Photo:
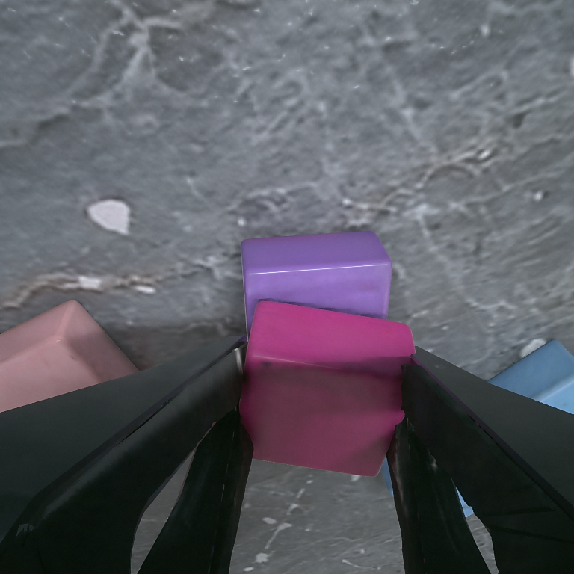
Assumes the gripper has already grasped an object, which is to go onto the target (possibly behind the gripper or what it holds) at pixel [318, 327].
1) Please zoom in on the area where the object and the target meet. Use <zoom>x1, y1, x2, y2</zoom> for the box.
<zoom>180, 190, 470, 480</zoom>
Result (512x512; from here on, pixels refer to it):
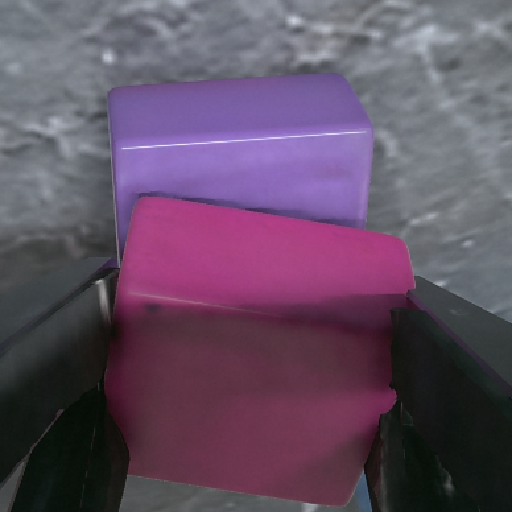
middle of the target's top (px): (244, 242)
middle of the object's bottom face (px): (247, 308)
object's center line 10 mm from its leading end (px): (245, 373)
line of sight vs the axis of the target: 37 deg
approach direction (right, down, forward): [-0.12, -0.52, 0.85]
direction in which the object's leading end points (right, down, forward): [0.08, -0.60, 0.80]
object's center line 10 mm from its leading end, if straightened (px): (263, 367)
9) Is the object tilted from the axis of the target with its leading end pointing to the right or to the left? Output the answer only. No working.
right
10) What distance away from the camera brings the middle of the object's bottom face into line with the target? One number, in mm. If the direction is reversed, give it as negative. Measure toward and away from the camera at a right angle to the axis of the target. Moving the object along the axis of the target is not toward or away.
-6
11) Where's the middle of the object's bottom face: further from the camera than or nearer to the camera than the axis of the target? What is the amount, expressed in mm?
6 mm further
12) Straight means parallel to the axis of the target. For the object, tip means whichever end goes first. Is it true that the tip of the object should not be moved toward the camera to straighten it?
Yes
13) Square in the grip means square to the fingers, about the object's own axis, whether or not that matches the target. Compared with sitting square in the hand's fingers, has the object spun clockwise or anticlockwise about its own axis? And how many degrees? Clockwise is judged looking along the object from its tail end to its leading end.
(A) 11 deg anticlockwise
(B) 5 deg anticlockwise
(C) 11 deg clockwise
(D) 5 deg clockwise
C
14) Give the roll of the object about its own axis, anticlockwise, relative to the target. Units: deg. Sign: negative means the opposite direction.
-9
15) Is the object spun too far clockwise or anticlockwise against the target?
clockwise
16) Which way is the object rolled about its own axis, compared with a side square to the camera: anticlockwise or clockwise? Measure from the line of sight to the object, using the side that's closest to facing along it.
clockwise
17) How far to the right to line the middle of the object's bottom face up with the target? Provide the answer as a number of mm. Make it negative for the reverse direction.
2
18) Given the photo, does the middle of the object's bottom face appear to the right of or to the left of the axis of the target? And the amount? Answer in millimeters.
2 mm left
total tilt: 12 deg
